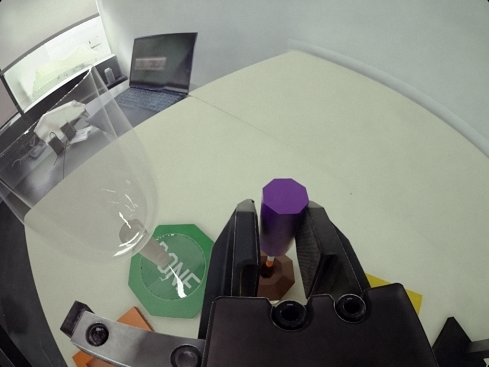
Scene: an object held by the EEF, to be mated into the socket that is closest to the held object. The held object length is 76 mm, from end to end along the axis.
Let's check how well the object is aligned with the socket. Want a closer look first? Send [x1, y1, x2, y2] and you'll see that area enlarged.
[220, 200, 320, 300]
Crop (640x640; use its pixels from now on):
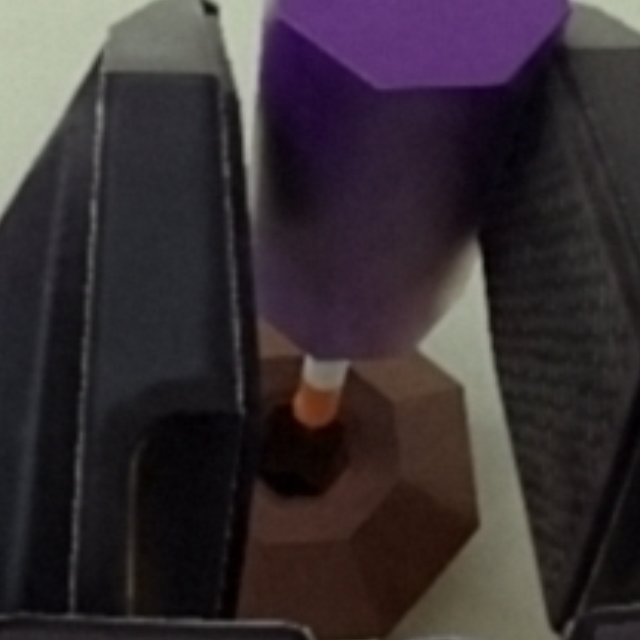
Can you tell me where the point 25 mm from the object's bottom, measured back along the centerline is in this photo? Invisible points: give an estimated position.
[338, 318]
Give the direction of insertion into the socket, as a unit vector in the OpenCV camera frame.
[0.03, 0.60, 0.80]
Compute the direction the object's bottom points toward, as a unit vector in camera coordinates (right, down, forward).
[0.01, 0.68, 0.74]
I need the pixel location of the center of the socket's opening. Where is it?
[300, 447]
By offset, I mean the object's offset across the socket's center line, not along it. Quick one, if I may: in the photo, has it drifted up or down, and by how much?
Up, 2 mm
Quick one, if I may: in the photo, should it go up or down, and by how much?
Down, 2 mm
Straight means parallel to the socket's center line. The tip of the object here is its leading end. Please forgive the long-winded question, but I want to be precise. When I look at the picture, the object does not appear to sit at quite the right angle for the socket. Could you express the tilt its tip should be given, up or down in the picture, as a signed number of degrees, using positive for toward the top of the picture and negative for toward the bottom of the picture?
+5°
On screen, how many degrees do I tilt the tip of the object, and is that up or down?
5°, up
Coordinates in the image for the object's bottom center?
[313, 412]
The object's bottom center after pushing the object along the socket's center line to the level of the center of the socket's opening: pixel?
[308, 429]
